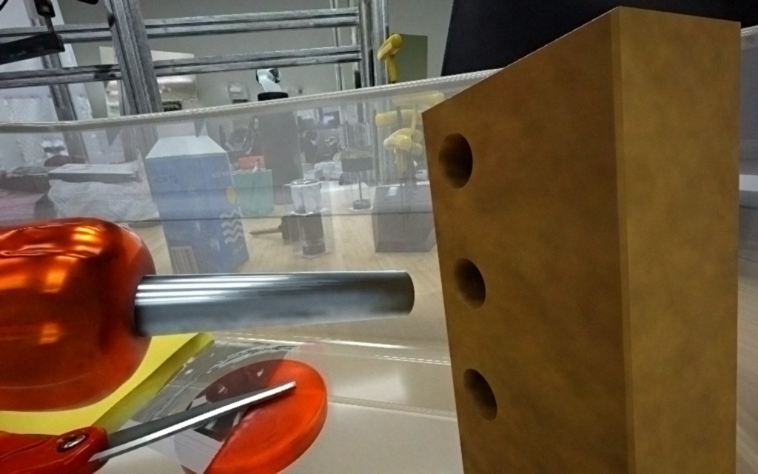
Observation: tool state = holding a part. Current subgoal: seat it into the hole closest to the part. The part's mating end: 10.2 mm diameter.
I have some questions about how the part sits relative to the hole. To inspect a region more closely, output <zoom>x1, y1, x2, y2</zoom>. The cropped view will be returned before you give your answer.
<zoom>260, 100, 560, 400</zoom>
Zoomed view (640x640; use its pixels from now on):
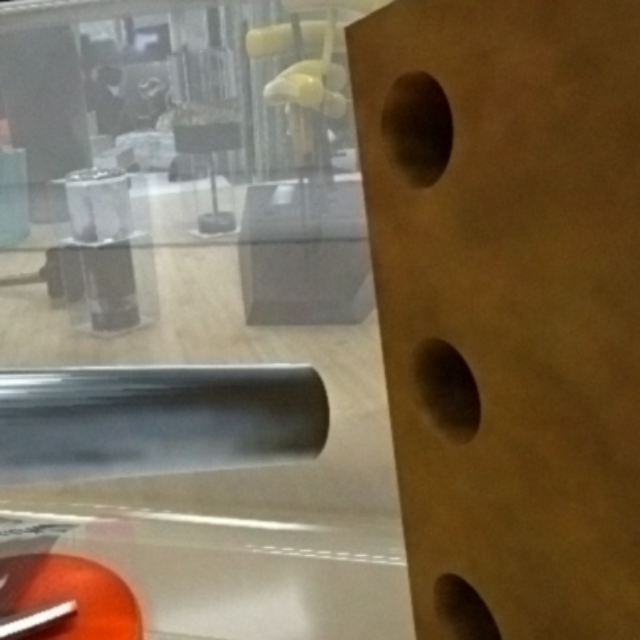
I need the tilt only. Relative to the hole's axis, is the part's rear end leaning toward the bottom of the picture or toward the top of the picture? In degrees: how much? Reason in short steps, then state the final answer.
Leading end at [309, 411]
20 mm back along its center line: [115, 421]
If it were straight, that would be at [120, 464]
The difference has a component of 42.9 px toward the top of the picture
At about 10.86 px/mm, that's 42.9 / 10.86 = 4.0 mm
Its rear end leans asin(4.0 / 20) = 12° that way, so its leading end points toward the bottom of the picture
=> 12 degrees up
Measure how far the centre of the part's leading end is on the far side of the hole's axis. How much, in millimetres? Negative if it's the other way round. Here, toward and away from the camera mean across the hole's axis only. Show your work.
Leading end at [309, 411], hole at [442, 391]
Gap along the axis ≈ 17.0 mm
Pushed straight in, it lands at [441, 374]
Its miss has a component of 4.6 px to the near side
Scale that way ≈ 5.17 px/mm
Offset = 4.6 / 5.17 = 0.9 mm
=> -0.9
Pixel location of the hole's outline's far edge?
[412, 399]
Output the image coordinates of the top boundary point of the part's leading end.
[304, 362]
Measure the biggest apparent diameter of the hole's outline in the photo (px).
114
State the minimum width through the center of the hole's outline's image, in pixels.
65
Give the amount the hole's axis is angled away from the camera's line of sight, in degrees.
55
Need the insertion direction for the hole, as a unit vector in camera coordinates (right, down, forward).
[0.91, -0.18, 0.38]
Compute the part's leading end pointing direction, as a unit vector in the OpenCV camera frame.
[0.93, 0.02, 0.36]
